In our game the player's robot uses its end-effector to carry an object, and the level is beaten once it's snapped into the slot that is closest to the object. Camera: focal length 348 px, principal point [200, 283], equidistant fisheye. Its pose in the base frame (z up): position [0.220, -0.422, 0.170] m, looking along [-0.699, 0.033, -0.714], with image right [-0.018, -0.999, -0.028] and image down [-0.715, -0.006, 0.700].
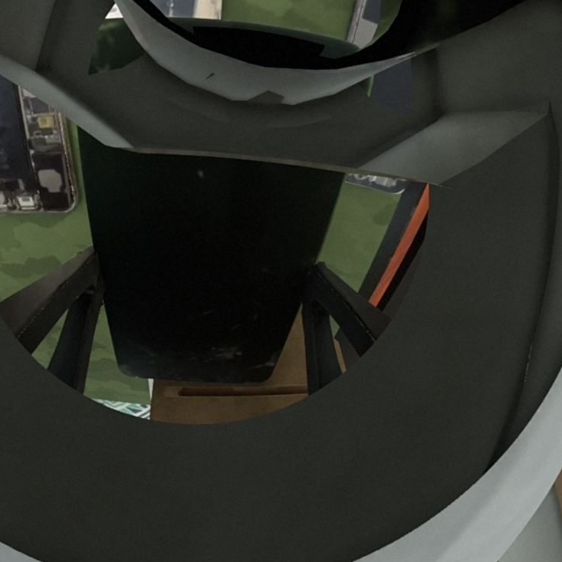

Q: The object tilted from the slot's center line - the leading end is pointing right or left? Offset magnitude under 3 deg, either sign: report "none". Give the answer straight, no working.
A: left
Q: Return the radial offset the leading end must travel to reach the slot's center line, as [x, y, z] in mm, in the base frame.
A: [0.0, -30.0, 4.9]
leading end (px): [194, 380]
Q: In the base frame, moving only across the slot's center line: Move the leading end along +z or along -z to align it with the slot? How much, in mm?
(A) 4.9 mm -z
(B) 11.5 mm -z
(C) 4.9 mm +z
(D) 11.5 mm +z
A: C
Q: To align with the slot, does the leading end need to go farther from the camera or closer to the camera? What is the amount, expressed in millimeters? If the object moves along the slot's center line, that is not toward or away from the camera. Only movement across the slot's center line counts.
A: 2.6 mm closer
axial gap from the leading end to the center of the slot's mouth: 2.8 mm
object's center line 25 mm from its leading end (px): [197, 352]
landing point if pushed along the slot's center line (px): [194, 382]
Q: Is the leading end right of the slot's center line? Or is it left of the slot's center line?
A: left
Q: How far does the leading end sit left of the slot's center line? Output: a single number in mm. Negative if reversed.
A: +30.3
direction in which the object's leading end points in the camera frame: [-0.06, 0.71, 0.70]
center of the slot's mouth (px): [254, 391]
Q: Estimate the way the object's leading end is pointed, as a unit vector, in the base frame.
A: [-1.00, 0.08, 0.00]
